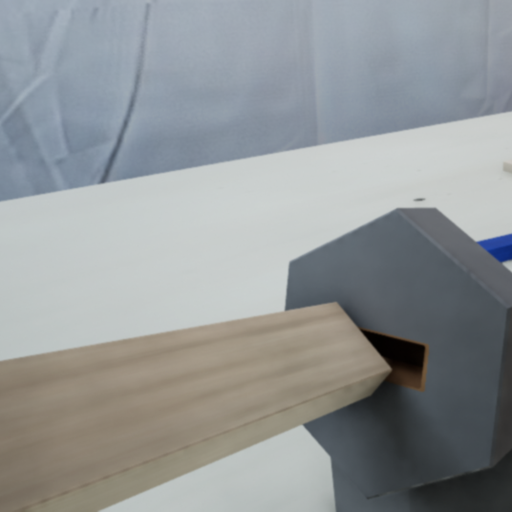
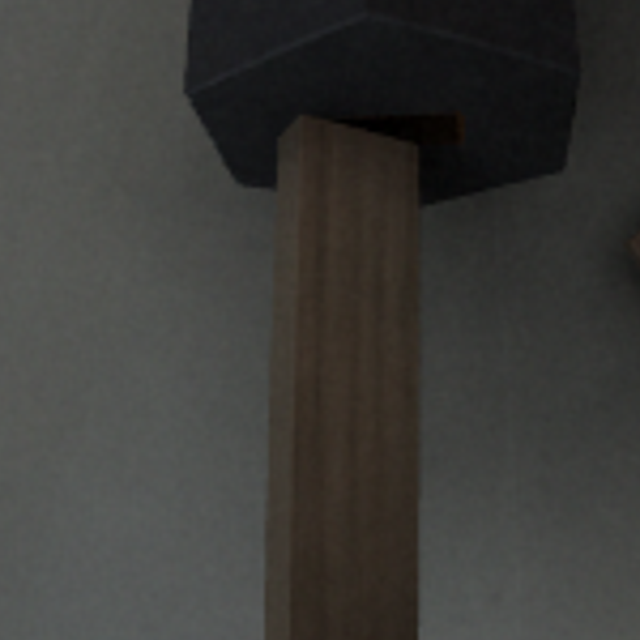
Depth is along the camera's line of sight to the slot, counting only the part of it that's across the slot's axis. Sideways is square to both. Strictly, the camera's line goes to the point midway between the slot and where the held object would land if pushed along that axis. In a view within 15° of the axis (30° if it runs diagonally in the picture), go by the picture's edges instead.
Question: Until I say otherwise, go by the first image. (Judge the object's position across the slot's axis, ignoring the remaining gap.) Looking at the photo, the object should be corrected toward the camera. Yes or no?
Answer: Yes
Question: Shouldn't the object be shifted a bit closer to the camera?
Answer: Yes
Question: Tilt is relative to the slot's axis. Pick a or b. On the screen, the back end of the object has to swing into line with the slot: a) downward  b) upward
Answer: a
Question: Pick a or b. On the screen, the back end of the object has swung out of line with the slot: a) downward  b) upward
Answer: b
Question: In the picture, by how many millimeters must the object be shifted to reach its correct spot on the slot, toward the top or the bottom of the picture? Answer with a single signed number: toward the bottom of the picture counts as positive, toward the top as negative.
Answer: +3.2 mm
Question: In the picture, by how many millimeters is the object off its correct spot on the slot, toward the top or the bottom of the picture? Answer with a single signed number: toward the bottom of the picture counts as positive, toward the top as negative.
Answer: -3.2 mm
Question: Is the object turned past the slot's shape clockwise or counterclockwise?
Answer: clockwise
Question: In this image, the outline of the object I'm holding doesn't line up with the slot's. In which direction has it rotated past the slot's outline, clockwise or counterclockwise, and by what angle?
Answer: Clockwise, 35°.
